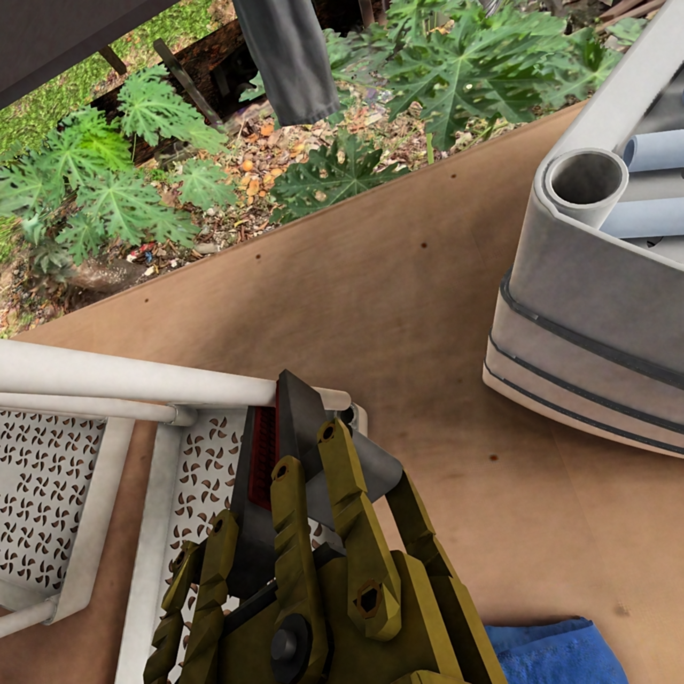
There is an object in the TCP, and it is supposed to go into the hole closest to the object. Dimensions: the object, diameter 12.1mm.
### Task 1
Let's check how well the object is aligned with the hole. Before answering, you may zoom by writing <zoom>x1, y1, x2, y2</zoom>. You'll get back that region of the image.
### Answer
<zoom>290, 360, 390, 460</zoom>
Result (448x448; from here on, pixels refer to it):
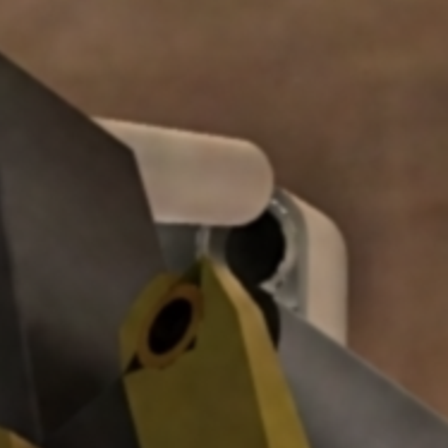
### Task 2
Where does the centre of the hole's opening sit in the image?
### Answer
(245, 245)
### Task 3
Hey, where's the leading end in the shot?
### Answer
(236, 182)
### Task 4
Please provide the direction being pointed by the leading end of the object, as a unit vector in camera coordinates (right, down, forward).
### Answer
[0.46, 0.19, 0.87]
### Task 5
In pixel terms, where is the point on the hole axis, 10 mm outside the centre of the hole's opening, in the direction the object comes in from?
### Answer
(224, 239)
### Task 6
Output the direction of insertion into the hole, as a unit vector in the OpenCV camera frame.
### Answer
[0.31, 0.27, 0.91]
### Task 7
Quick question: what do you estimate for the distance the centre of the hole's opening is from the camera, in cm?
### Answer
24.8 cm
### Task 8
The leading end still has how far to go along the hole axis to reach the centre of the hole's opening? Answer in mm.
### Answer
13.8 mm
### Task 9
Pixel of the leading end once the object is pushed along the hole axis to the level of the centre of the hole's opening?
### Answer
(263, 193)
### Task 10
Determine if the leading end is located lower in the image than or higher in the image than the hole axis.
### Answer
Higher
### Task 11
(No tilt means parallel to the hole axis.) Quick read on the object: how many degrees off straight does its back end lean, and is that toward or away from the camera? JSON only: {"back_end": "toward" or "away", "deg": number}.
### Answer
{"back_end": "away", "deg": 8}
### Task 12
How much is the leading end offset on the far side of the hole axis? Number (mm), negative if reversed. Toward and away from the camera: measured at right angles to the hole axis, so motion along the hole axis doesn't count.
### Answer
-0.2
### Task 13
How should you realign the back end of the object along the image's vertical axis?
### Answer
Tilt it up
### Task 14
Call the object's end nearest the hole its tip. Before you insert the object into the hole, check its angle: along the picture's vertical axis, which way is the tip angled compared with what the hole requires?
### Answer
Up
